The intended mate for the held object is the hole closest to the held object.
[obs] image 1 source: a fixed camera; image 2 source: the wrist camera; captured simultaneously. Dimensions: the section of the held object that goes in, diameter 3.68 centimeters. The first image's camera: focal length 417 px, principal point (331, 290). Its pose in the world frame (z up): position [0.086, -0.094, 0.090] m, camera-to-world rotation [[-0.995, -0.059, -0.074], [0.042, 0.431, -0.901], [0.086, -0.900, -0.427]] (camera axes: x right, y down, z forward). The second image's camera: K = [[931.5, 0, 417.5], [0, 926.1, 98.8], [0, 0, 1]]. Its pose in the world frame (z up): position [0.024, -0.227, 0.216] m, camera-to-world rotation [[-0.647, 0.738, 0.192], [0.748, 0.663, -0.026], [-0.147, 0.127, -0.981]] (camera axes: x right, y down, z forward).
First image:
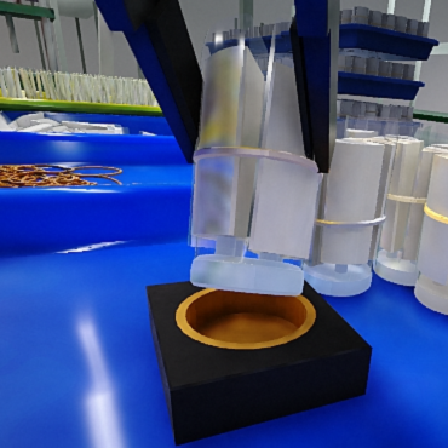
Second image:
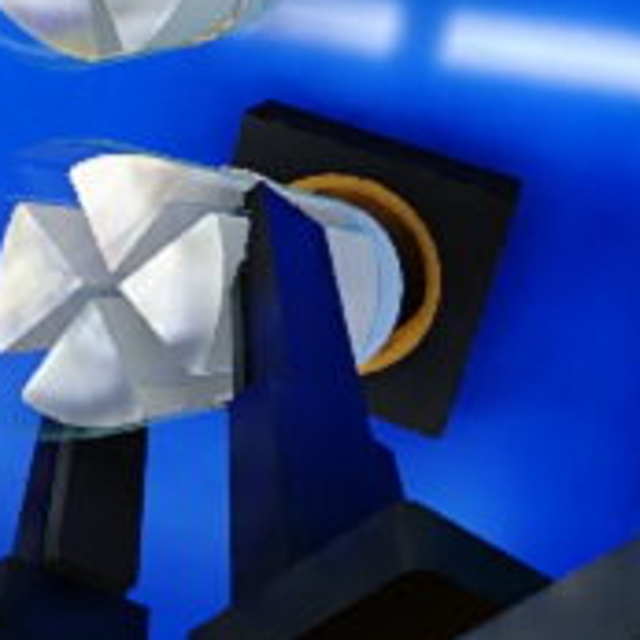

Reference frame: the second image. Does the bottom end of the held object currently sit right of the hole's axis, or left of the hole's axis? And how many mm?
0.4 mm left

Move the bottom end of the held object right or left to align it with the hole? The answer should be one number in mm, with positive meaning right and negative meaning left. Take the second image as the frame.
0.4

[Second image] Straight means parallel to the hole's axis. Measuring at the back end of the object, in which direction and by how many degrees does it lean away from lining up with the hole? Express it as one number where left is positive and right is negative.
+16°

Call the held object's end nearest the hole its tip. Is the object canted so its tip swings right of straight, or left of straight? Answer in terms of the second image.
Right

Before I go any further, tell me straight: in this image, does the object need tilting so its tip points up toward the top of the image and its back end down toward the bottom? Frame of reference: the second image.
Yes

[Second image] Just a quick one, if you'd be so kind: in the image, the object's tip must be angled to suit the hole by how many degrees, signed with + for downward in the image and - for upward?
-18°
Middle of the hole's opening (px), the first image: (247, 311)
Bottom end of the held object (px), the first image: (247, 290)
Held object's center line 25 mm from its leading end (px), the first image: (255, 214)
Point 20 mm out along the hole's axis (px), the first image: (247, 255)
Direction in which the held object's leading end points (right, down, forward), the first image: [-0.11, 0.99, 0.02]
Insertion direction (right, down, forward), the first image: [-0.09, 0.90, 0.43]
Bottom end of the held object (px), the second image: (327, 287)
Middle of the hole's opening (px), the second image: (337, 276)
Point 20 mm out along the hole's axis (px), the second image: (314, 307)
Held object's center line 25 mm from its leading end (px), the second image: (261, 286)
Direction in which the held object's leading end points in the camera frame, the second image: [0.41, 0.19, 0.89]
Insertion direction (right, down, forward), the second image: [0.15, -0.13, 0.98]
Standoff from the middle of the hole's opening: 7.7 mm
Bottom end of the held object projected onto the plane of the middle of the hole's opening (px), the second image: (335, 276)
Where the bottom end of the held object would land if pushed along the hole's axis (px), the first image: (247, 310)
